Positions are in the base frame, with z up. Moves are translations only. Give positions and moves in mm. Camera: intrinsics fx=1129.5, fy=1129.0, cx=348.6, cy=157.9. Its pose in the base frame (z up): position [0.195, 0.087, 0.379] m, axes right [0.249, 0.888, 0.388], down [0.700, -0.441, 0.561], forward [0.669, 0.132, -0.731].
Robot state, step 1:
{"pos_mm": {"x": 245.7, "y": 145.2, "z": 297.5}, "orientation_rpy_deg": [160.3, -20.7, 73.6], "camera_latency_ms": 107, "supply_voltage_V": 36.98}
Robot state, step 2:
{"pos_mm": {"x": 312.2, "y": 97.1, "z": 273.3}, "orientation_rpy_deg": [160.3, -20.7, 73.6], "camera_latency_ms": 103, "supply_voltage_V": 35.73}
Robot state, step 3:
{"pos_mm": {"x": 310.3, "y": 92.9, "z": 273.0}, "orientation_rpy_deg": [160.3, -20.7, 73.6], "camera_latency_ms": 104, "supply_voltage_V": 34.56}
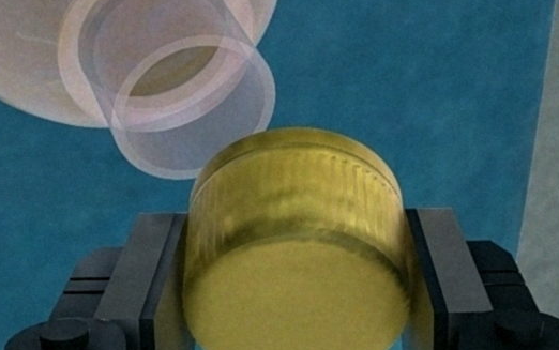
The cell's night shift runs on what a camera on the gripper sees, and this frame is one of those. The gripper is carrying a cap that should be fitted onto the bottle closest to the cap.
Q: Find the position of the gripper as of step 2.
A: {"x": 312.2, "y": 97.1, "z": 273.3}
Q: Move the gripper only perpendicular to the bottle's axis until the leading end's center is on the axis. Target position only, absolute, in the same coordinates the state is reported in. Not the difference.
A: {"x": 299.8, "y": 86.7, "z": 273.0}
